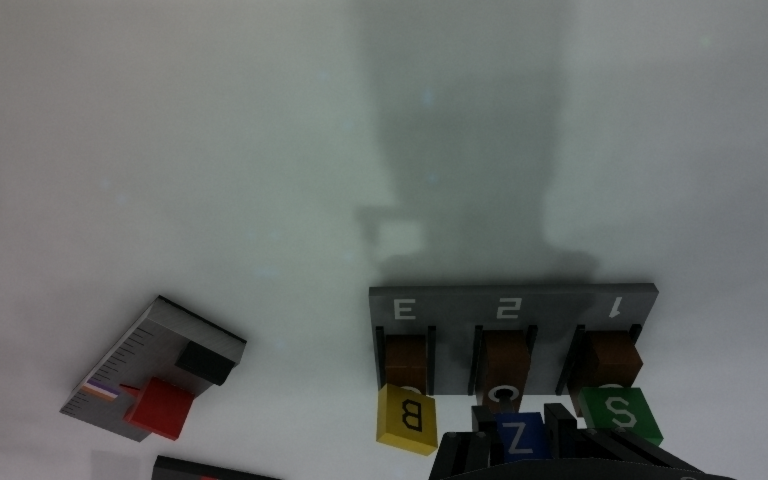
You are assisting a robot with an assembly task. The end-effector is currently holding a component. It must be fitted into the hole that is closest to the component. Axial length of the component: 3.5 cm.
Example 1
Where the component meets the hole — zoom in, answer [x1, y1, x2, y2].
[440, 370, 540, 470]
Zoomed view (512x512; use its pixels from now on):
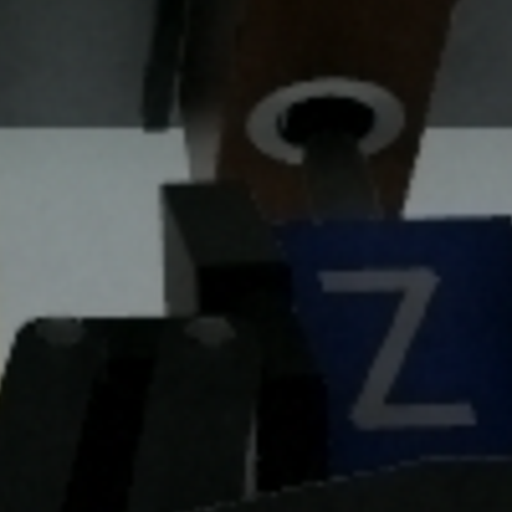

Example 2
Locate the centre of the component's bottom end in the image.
(327, 141)

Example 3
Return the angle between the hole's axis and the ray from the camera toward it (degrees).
59°

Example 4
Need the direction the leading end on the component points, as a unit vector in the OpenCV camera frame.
[0.00, -0.56, 0.83]

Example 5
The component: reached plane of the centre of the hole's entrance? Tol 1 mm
yes

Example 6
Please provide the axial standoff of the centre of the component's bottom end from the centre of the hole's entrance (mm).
0.6 mm

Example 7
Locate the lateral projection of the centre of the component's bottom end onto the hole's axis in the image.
(326, 128)

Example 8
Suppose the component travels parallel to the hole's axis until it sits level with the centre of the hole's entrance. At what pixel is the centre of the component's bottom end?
(326, 135)

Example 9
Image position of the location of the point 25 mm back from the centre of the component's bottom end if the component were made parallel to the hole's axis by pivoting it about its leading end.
(381, 413)

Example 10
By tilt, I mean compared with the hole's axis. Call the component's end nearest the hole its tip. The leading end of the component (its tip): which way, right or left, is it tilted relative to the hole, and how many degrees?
Left, 3°

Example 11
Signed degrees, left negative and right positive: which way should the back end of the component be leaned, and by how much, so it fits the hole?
-3°

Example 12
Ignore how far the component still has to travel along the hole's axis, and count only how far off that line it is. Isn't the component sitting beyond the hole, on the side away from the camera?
Yes
